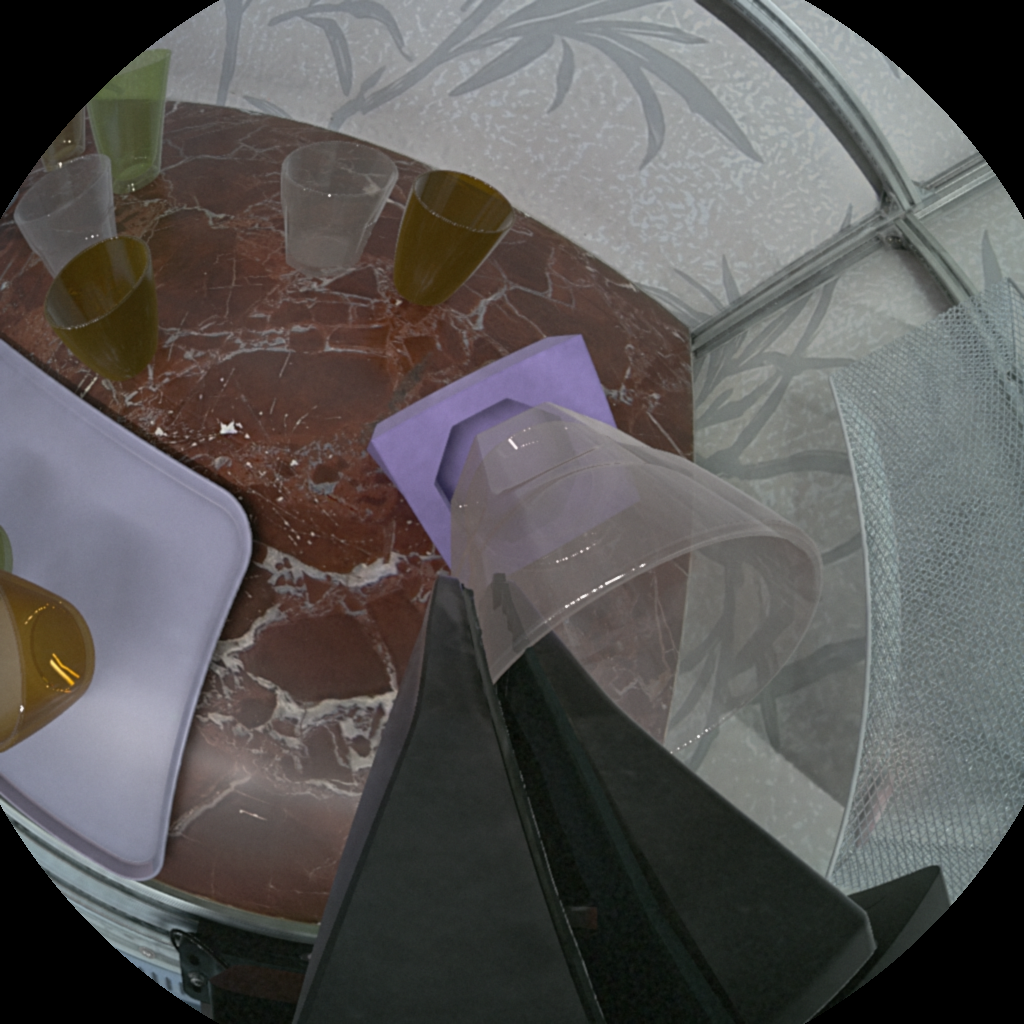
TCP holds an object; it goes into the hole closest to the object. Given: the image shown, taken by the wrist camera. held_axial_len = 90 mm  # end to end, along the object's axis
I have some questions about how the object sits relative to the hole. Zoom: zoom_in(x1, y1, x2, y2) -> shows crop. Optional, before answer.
zoom_in(250, 240, 730, 720)
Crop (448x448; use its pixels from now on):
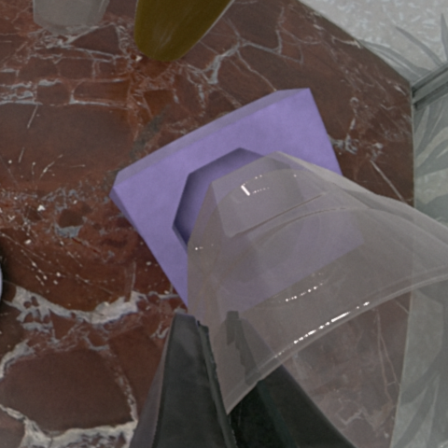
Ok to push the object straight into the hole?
No. Swing the object's back end 9 deg up in the image, pivoting on its leading end. Move the object 2.6 mm right and 10.5 mm down in the image. Then push it straight in.
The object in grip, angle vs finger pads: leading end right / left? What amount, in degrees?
left, 2 deg
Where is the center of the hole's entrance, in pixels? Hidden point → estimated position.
[243, 218]
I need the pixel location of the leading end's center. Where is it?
[272, 232]
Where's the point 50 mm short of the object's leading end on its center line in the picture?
[323, 314]
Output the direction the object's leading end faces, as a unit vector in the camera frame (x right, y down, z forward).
[-0.23, -0.51, 0.83]
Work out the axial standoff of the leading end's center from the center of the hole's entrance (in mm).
54.9 mm
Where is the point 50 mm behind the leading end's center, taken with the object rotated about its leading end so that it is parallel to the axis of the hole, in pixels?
[332, 290]
